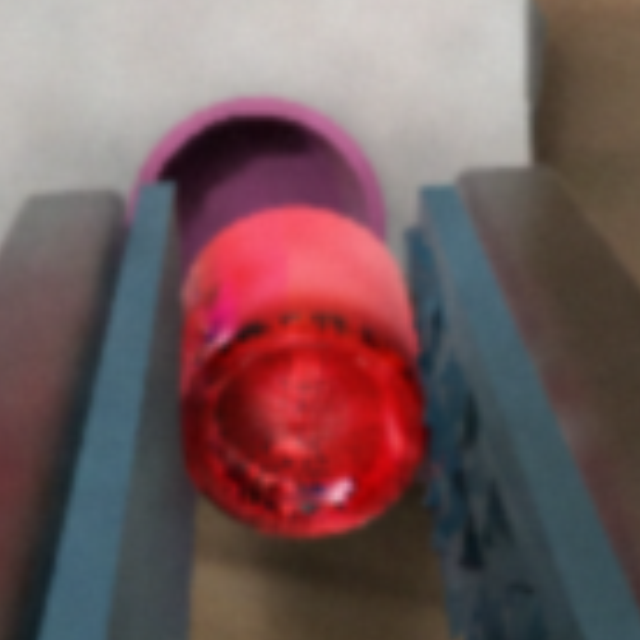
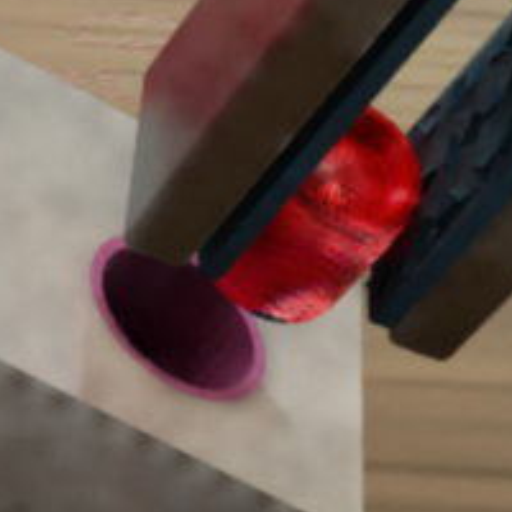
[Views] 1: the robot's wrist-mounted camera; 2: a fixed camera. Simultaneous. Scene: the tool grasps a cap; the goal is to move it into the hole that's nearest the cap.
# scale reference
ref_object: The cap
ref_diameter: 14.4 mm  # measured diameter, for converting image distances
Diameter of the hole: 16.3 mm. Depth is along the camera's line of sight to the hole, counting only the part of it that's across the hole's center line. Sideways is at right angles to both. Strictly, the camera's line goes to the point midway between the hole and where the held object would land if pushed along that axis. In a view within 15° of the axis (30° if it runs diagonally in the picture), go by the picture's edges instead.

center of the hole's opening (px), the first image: (257, 229)
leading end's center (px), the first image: (294, 311)
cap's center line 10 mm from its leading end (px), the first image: (299, 382)
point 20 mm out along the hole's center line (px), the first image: (302, 258)
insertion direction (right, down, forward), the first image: [-0.13, -0.16, 0.98]
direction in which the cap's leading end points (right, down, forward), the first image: [-0.01, -0.43, 0.90]
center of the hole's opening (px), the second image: (178, 317)
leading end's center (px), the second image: (270, 251)
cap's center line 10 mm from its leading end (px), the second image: (320, 198)
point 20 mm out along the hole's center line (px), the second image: (306, 177)
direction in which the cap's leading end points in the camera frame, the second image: [-0.45, 0.48, 0.75]
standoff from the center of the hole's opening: 1.4 cm
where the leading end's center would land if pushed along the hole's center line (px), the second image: (180, 349)
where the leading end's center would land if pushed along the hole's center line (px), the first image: (263, 285)

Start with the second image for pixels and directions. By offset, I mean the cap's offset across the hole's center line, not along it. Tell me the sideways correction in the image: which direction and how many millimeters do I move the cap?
Left, 2 mm

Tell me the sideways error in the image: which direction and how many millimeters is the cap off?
Right, 2 mm

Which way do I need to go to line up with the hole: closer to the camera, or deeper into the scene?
Deeper into the scene.

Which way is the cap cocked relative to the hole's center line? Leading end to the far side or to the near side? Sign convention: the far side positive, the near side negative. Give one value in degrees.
18

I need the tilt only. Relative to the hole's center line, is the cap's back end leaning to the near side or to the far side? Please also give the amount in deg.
18° to the near side

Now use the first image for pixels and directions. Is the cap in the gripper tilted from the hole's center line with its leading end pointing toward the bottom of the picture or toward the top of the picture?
up
